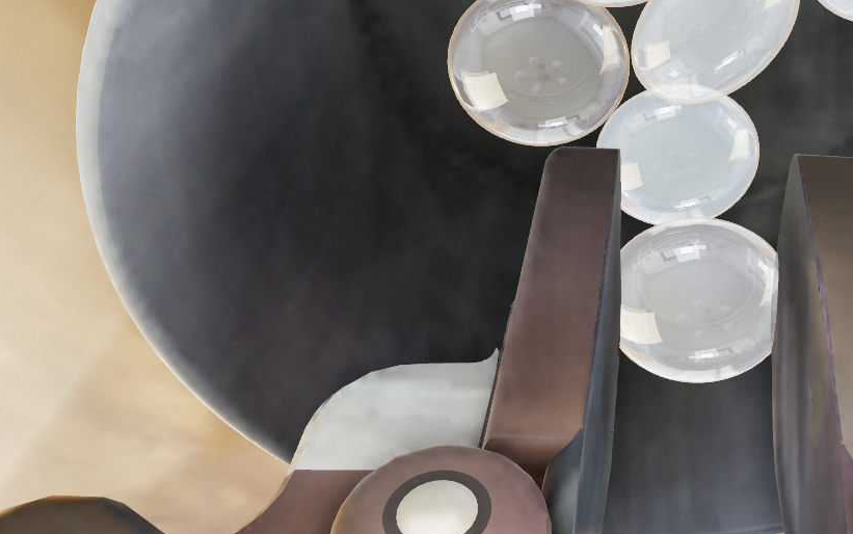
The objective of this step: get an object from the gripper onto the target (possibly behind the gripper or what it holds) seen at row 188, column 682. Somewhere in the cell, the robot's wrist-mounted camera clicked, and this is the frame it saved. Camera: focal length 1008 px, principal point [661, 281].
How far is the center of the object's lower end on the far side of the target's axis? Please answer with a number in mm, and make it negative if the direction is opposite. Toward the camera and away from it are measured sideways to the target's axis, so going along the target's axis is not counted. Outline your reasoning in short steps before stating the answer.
Leading end at [697, 281], target at [682, 188]
Gap along the axis ≈ 14.5 mm
Pushed straight on, it lands at [682, 189]
Its miss has a component of 0.8 px further from the camera
Scale that way ≈ 6.69 px/mm
Offset = 0.8 / 6.69 = 0.1 mm
So: 0.1
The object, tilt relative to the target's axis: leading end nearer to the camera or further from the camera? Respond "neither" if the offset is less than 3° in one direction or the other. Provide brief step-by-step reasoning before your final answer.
Leading end at [697, 281]
10 mm back along its center line: [697, 345]
If it were straight, that would be at [708, 356]
The difference has a component of 10.6 px nearer to the camera
At about 6.67 px/mm, that's 10.6 / 6.67 = 1.6 mm
Its tail end leans asin(1.6 / 10) = 9° that way, so its leading end points further from the camera
So: further
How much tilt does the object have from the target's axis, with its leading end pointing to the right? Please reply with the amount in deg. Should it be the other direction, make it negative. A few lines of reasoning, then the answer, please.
Leading end at [697, 281]
10 mm back along its center line: [697, 345]
If it were straight, that would be at [708, 356]
The difference has a component of 9.2 px to the left
At about 10.46 px/mm, that's 9.2 / 10.46 = 0.9 mm
Its tail end leans asin(0.9 / 10) = 5° that way, so its leading end points to the right
So: 5
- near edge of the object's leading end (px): [687, 209]
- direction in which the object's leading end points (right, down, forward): [0.02, -0.61, 0.79]
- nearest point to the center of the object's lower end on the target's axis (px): [696, 280]
